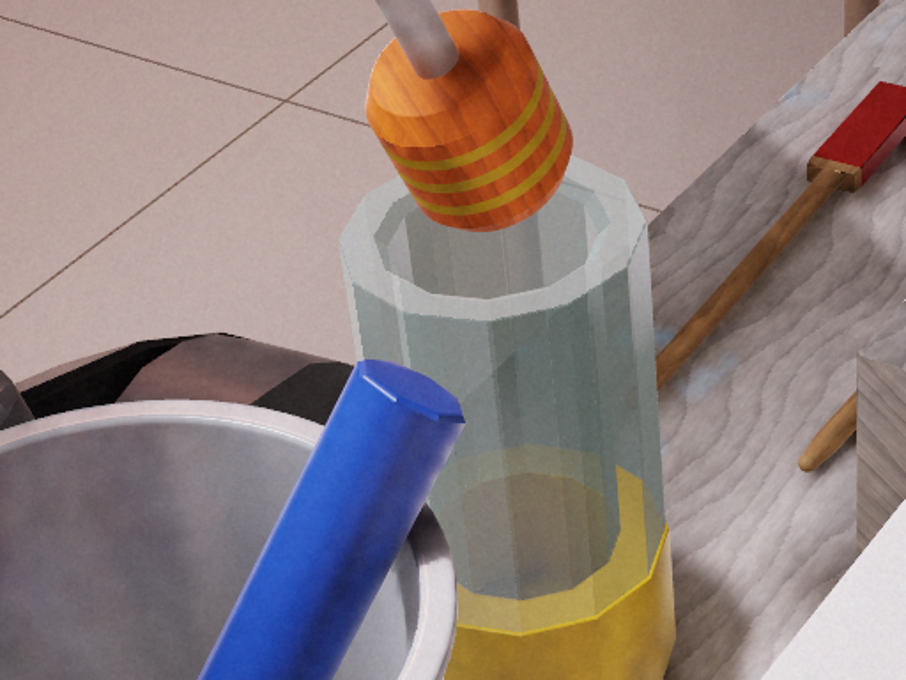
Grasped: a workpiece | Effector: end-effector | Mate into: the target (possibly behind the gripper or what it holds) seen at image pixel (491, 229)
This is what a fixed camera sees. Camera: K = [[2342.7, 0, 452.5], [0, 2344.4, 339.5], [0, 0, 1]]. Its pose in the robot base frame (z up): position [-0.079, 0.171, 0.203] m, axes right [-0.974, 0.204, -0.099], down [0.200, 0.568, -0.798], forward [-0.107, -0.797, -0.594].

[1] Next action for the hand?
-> Swing the workpiece's top 17° right and 12° away from the camera, pivoting on its bottom. Move the workpiece 2.3 mm left and 3.9 mm towards the camera. Then slide it straight in.

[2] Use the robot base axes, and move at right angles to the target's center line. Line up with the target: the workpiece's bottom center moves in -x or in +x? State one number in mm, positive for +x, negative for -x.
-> 2.9

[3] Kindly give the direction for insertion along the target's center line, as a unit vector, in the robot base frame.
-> [0.00, 0.00, -1.00]

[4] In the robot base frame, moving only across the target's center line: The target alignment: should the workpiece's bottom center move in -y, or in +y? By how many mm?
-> 3.5 mm +y

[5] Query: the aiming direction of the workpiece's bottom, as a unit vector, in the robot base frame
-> [-0.32, -0.14, -0.94]

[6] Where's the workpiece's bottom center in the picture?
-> (501, 179)

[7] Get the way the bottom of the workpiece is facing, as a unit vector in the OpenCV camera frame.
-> [0.37, 0.60, 0.70]

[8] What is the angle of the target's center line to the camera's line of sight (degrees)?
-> 56

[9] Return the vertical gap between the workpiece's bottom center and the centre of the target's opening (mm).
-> 6.4

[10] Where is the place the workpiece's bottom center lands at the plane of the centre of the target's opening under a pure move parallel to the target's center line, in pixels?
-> (504, 214)

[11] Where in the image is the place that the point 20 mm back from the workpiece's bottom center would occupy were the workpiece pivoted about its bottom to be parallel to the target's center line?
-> (489, 64)
